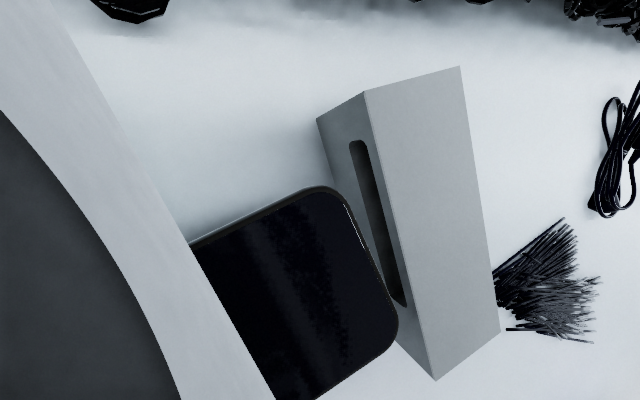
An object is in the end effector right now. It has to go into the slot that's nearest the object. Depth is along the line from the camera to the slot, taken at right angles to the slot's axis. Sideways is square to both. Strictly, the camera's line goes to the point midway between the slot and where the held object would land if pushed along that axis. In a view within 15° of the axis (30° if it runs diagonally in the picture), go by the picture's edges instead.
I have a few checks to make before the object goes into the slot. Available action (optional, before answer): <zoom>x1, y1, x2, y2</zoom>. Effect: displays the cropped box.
<zoom>190, 30, 560, 400</zoom>
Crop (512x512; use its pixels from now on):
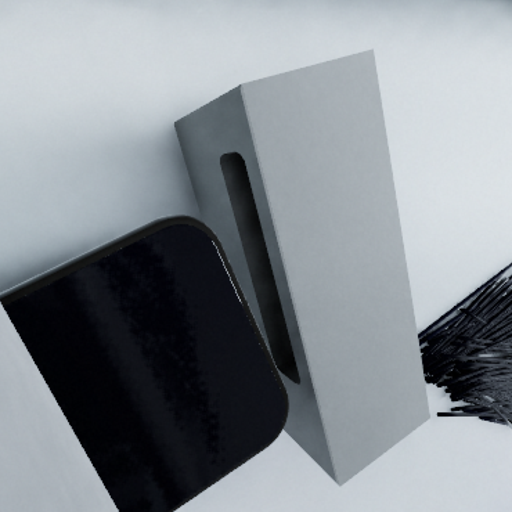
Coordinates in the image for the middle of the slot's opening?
(261, 274)
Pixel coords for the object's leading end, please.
(249, 313)
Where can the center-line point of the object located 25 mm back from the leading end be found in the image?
(173, 357)
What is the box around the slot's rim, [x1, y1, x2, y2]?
[217, 149, 302, 389]
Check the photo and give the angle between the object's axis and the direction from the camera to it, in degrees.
74
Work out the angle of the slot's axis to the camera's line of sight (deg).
63
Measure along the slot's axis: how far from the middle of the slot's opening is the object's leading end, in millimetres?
9.3 mm
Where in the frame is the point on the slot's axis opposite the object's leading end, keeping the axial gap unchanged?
(235, 286)
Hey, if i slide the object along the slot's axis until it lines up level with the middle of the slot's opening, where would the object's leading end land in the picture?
(275, 300)
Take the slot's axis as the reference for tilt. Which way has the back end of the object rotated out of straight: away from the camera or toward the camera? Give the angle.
Away from the camera, 6°
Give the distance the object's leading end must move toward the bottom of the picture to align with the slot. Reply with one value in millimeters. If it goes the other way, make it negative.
-8.4
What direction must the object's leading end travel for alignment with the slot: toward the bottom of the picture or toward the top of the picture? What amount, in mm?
8.4 mm up
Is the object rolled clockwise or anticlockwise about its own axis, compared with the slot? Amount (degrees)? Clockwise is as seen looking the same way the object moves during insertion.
7 degrees anticlockwise
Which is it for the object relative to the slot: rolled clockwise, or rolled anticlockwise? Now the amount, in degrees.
7 degrees anticlockwise
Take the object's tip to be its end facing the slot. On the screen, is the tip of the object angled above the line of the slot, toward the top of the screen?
Yes
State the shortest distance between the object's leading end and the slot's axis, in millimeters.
8.4
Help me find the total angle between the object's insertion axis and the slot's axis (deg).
7
